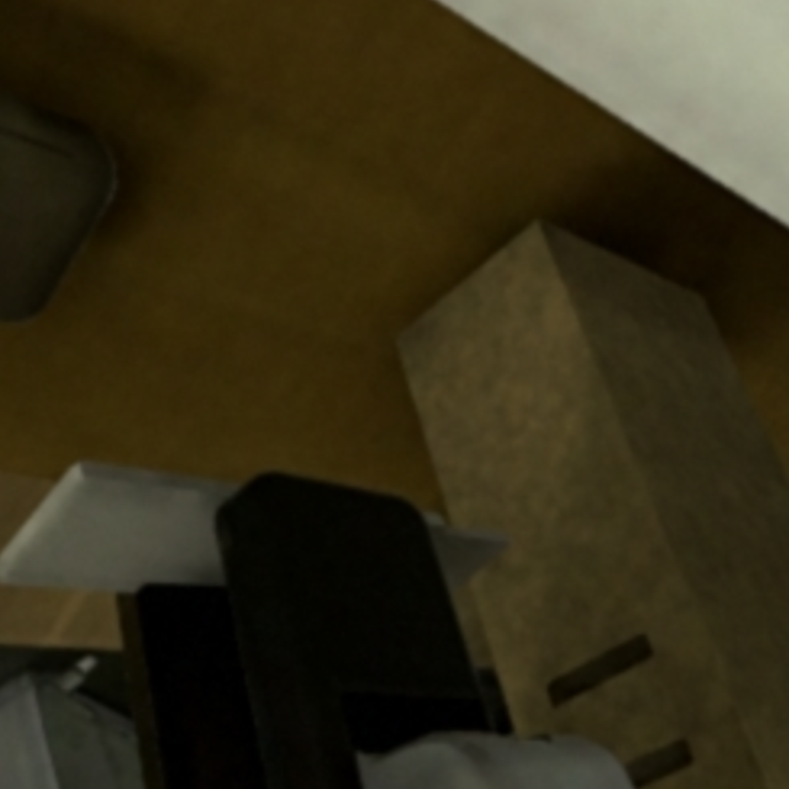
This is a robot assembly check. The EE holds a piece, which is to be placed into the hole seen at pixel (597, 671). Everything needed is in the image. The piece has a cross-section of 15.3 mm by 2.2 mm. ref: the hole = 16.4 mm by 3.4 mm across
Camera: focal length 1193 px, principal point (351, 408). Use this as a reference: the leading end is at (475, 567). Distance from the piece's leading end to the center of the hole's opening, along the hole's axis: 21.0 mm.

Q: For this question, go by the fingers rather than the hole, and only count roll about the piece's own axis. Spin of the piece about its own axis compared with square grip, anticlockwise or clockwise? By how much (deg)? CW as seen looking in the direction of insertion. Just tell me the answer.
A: anticlockwise, 7°

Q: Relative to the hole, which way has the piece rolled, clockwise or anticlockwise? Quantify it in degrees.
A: anticlockwise, 7°

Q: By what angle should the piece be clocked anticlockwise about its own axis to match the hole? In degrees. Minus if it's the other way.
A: -7

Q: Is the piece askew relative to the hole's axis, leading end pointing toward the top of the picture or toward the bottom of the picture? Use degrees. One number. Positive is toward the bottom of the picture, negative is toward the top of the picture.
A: -2

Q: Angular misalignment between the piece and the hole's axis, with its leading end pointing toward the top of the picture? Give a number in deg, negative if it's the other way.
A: 2

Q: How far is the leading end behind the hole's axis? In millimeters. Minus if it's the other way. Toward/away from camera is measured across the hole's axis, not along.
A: 2.8
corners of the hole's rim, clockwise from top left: (544, 684), (645, 630), (655, 657), (552, 709)
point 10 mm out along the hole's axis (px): (546, 666)
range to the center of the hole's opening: 15.3 cm
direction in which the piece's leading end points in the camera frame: [0.72, 0.16, 0.67]
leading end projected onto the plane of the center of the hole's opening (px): (586, 586)
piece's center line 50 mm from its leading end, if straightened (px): (93, 504)
